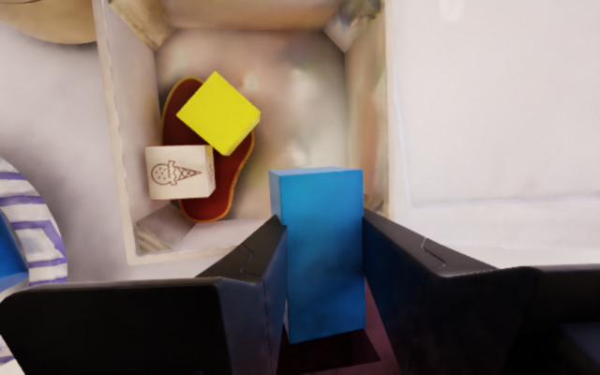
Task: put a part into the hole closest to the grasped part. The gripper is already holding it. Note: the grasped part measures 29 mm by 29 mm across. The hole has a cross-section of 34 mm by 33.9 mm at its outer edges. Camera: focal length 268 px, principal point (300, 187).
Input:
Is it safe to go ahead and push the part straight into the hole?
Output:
Not yet. Turn the part 7 degrees clockwise, as seen from its rear end. Shift the part 11.4 mm nearer to the camera. Then push it straight in.
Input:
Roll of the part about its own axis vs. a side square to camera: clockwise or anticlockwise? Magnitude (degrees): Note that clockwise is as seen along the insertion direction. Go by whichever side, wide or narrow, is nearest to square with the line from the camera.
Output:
anticlockwise, 16 degrees
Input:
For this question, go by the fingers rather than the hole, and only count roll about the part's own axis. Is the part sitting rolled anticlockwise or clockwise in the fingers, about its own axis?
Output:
anticlockwise
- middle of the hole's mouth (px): (318, 333)
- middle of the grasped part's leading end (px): (317, 313)
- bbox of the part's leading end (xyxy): [277, 290, 366, 345]
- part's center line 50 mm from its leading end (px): (311, 192)
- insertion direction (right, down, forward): [0.07, 0.99, 0.13]
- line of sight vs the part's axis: 57 degrees
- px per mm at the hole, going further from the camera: 1.8
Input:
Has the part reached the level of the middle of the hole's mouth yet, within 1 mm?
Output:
yes
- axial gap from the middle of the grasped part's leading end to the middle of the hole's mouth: 0.6 mm
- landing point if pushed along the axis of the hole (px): (317, 314)
